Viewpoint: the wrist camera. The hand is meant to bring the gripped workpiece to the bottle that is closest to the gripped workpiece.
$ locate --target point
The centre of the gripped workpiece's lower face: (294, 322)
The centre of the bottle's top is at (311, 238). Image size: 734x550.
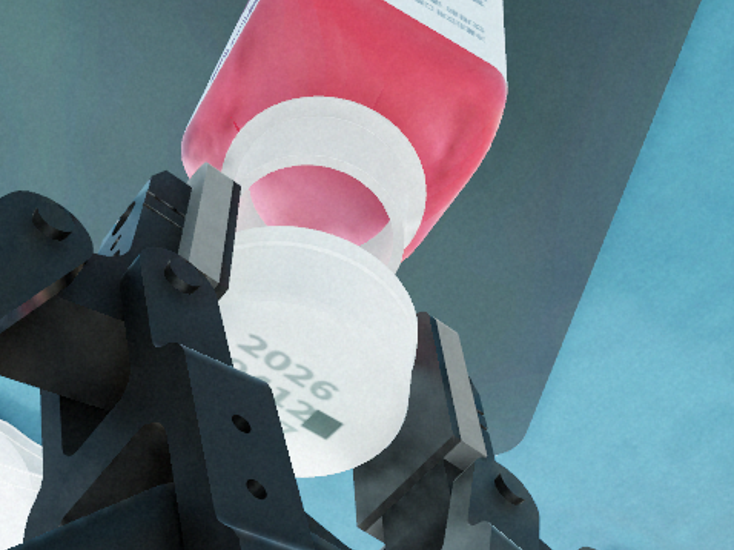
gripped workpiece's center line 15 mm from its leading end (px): (279, 387)
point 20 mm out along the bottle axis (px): (297, 300)
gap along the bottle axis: 26.1 mm
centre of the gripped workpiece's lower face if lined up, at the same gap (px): (292, 321)
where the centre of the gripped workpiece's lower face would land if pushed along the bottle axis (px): (312, 239)
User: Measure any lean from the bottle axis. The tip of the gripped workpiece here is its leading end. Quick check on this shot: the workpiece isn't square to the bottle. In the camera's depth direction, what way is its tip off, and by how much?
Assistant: Toward the camera, 7°
